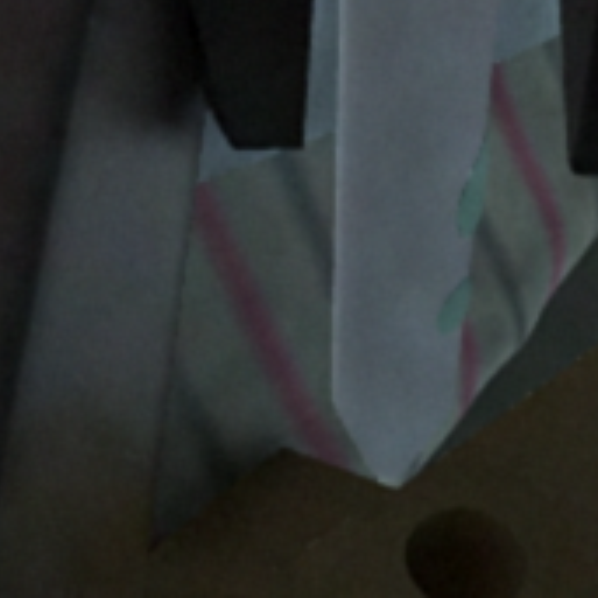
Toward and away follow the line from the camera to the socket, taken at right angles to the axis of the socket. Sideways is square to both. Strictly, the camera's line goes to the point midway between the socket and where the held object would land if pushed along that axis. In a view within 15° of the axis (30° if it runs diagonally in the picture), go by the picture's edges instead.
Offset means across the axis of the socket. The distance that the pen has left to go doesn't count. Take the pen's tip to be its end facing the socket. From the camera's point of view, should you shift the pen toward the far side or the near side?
The far side
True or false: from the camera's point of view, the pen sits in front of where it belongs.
True
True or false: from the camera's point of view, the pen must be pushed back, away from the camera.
True
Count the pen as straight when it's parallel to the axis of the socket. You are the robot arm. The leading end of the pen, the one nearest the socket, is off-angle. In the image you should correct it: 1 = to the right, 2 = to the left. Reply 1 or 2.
2
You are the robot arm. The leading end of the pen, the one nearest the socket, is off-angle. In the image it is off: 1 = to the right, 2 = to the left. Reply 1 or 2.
1
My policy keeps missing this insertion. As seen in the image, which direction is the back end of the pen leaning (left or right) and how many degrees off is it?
Left, 9 degrees
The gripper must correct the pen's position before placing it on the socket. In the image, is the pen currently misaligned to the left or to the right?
To the left
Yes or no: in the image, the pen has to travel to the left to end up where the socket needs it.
No
